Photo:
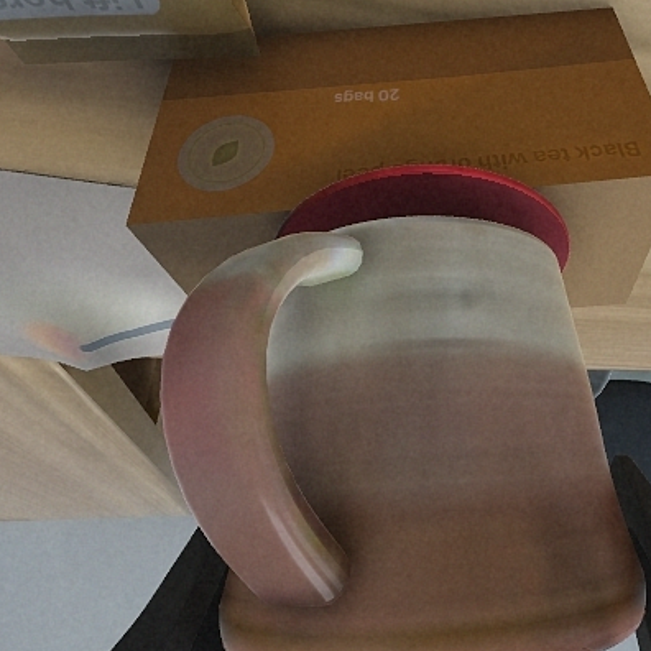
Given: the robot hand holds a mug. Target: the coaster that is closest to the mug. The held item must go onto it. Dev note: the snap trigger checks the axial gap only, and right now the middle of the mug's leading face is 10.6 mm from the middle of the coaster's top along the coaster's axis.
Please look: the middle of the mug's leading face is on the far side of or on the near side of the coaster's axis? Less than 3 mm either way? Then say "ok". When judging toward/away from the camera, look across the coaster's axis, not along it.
Near side

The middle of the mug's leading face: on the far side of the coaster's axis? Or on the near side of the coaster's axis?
Near side

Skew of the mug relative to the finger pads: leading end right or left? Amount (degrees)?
0°

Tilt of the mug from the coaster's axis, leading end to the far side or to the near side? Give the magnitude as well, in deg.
9° to the near side

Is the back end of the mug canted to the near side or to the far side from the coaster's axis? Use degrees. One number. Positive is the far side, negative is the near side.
9

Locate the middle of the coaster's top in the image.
(423, 271)

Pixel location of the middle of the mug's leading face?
(420, 275)

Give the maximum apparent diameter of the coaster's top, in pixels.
298

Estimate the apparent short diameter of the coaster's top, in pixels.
162

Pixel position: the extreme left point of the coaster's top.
(275, 279)

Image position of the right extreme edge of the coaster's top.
(568, 264)

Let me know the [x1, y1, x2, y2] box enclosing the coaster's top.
[272, 171, 570, 333]

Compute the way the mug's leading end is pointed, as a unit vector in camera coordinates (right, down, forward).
[-0.06, -0.92, 0.39]

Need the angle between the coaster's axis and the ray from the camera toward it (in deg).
58

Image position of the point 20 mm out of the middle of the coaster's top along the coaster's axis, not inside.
(426, 329)

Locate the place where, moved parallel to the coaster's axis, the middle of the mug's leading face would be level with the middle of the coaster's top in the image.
(419, 244)

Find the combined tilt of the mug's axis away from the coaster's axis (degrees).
9
